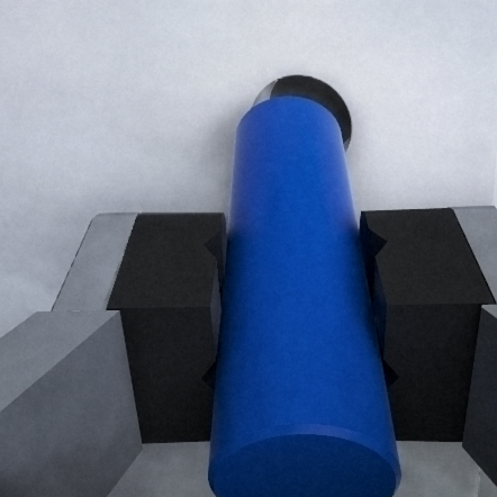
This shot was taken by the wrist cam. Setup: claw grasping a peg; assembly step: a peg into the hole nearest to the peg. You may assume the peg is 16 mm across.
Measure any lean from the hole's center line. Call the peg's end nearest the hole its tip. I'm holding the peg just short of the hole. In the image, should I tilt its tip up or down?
Down

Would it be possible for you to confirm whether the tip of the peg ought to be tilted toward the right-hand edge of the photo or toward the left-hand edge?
It ought to be tilted toward the right-hand edge.

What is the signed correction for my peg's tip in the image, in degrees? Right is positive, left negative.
13.2°

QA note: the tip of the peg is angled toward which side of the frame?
Left
